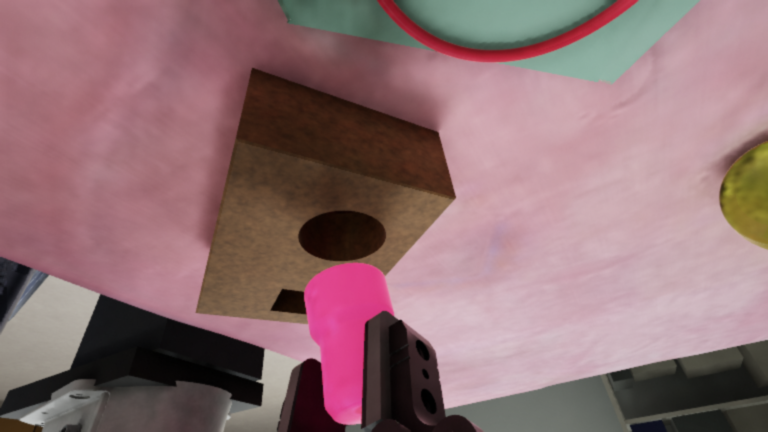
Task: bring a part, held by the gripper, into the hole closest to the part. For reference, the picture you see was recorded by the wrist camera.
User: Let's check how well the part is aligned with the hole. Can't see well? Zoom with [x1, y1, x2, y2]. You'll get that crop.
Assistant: [200, 142, 490, 432]
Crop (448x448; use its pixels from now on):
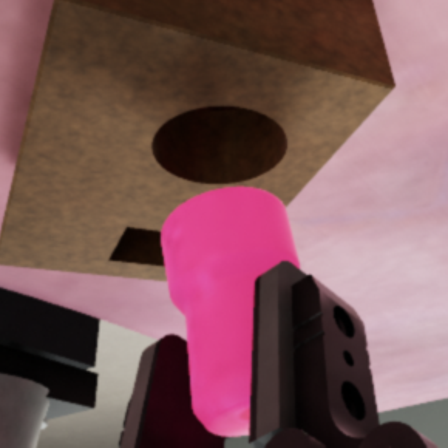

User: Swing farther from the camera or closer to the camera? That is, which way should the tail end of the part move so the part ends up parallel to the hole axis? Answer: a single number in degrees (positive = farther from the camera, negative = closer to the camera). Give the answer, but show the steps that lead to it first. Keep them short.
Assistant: If it were straight, the part would be seen about 62° from end-on
It's seen about 58° from end-on
Its tail end leans 62 - 58 = 4° closer to the camera, so its leading end points farther from the camera
Final answer: 4

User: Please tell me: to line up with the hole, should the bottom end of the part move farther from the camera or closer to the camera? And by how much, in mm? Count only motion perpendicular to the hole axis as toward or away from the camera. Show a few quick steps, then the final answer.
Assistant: Leading end at (223, 221), hole at (220, 148)
Gap along the axis ≈ 24.4 mm
Pushed straight in, it lands at (221, 145)
Its miss has a component of 3.2 px closer to the camera
Scale that way ≈ 2.01 px/mm
Offset = 3.2 / 2.01 = 1.6 mm
Final answer: Farther, 1.6 mm
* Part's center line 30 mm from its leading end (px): (246, 331)
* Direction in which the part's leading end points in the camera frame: [-0.24, -0.72, 0.65]
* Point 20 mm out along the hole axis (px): (222, 209)
